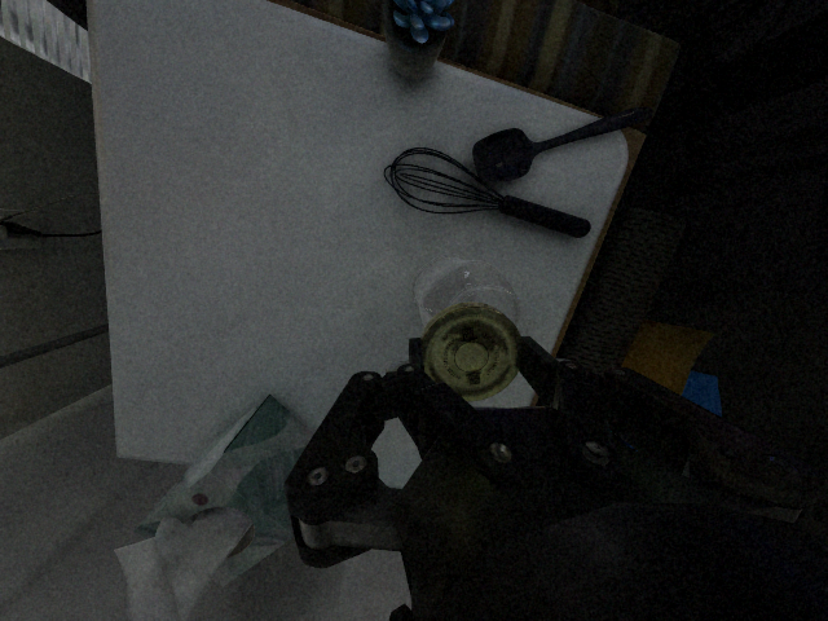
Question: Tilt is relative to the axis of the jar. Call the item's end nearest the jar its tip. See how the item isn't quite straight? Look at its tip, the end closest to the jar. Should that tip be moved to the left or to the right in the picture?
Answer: Left

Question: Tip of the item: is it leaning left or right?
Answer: Right.

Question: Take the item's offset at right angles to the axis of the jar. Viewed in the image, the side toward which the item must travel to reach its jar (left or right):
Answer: Right

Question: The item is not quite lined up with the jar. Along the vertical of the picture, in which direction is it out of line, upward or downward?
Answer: Downward

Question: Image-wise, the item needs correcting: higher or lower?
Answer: Higher

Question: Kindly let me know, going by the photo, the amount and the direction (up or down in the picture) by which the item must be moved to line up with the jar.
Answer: Up, 9.0 mm
